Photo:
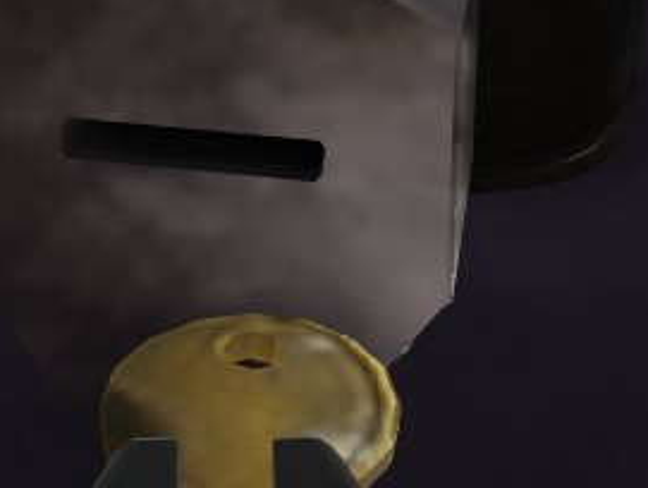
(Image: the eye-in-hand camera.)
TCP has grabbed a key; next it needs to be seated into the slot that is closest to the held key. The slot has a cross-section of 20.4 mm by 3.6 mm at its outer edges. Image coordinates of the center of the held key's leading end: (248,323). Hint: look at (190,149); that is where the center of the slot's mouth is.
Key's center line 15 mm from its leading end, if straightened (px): (204,471)
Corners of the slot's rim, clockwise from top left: (59,116), (325,141), (325,183), (61,157)
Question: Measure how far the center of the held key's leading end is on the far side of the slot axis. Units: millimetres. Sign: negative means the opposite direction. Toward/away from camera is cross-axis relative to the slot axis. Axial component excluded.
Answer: 0.1
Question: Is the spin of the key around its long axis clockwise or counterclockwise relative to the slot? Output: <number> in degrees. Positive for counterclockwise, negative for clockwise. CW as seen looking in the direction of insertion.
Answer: 1
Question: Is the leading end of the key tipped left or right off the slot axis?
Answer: Left
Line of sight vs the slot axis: 33°
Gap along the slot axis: 17.4 mm
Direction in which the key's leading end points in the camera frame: [0.05, -0.36, 0.93]
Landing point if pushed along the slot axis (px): (289,186)
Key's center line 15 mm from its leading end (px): (244,476)
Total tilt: 9°
